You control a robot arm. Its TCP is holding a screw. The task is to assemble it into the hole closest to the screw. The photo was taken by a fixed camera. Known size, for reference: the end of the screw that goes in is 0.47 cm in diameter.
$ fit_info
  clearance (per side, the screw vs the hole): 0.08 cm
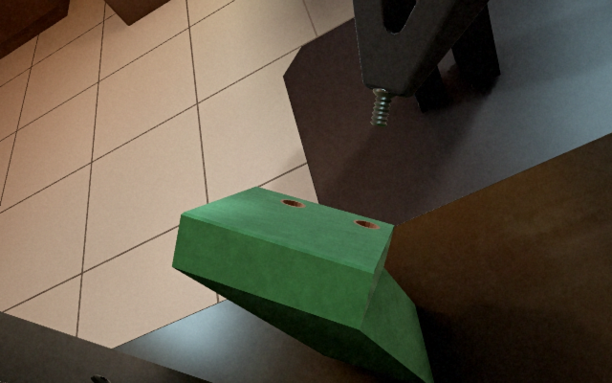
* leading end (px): (378, 125)
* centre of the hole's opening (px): (366, 224)
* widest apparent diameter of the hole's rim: 22 px
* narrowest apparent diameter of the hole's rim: 5 px
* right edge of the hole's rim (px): (377, 227)
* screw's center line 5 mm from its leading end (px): (381, 107)
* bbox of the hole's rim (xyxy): [355, 220, 377, 228]
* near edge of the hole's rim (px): (366, 227)
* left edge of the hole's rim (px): (355, 221)
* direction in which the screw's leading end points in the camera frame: [-0.17, 0.97, 0.16]
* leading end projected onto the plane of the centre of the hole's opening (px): (353, 222)
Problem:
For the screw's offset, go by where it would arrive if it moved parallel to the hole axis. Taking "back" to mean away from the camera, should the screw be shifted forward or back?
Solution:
back
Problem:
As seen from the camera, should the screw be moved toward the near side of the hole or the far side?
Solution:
far
